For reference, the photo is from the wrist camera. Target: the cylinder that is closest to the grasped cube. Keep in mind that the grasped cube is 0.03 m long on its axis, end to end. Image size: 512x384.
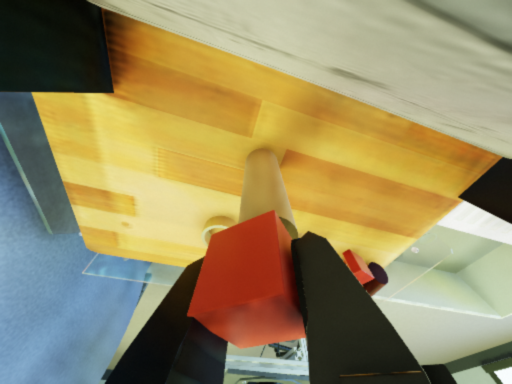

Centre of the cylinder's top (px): (267, 238)
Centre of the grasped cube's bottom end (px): (258, 243)
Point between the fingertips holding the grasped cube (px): (257, 257)
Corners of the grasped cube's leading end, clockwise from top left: (211, 233), (273, 208), (301, 253), (246, 270)
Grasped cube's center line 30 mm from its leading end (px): (257, 326)
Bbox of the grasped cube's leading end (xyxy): [211, 208, 301, 270]
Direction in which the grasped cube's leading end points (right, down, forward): [0.01, -0.55, 0.84]
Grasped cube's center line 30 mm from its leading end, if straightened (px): (259, 325)
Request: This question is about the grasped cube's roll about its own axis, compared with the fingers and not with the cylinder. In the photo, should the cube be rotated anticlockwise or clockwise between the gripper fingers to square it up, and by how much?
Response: It should be rotated 10.5° clockwise between the fingers.
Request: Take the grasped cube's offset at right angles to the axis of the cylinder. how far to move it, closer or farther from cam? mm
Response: farther, 3 mm
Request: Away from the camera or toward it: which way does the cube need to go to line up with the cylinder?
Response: away
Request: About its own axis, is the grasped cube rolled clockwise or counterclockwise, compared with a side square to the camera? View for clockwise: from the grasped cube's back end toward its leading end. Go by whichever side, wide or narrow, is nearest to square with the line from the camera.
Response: Counterclockwise
